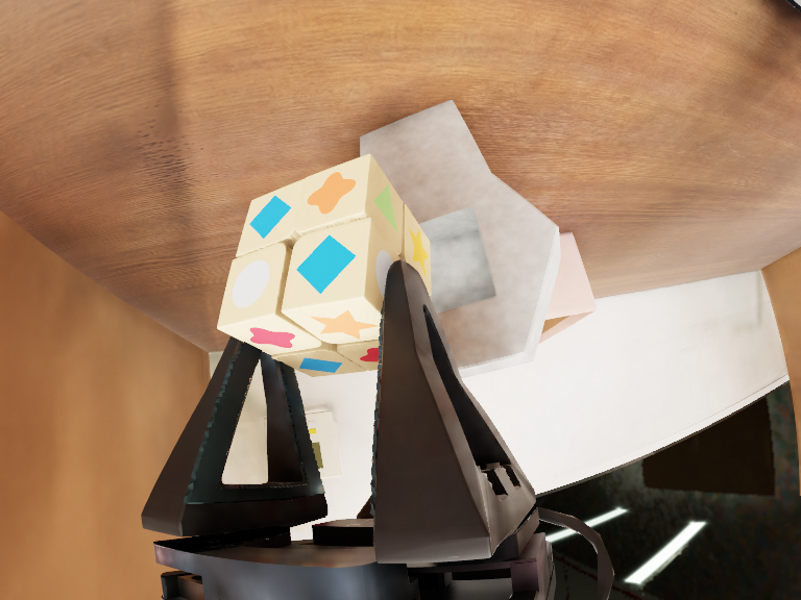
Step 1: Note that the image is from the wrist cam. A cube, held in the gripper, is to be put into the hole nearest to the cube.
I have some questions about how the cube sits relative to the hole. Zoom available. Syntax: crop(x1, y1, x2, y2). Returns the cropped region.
crop(220, 170, 620, 570)
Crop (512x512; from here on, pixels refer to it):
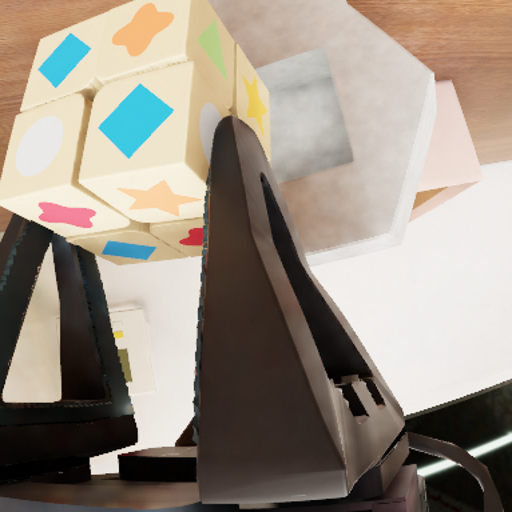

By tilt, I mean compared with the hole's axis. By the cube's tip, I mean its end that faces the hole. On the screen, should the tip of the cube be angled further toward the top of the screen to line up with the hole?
Yes

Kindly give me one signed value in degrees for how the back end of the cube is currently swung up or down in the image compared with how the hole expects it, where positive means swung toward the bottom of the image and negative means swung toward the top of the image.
-13°

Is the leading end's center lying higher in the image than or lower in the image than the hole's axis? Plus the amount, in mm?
36.7 mm lower

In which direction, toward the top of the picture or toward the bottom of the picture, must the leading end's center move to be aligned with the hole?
Up

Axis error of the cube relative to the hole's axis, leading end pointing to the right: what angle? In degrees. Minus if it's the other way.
+1

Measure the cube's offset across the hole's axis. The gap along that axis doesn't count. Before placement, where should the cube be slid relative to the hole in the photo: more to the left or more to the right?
It should be slid more to the right.

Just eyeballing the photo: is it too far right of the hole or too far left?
It's too far left.

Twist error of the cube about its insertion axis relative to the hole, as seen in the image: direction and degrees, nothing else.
clockwise 5°

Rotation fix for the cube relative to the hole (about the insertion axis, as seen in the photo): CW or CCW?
CCW
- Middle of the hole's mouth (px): (279, 119)
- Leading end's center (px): (193, 178)
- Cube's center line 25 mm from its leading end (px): (148, 139)
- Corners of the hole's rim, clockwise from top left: (213, 83), (323, 45), (355, 162), (232, 196)
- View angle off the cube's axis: 38°
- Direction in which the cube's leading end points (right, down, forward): [0.41, 0.43, 0.81]
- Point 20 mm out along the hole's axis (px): (262, 103)
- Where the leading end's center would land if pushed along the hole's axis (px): (262, 208)
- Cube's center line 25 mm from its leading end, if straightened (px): (148, 158)
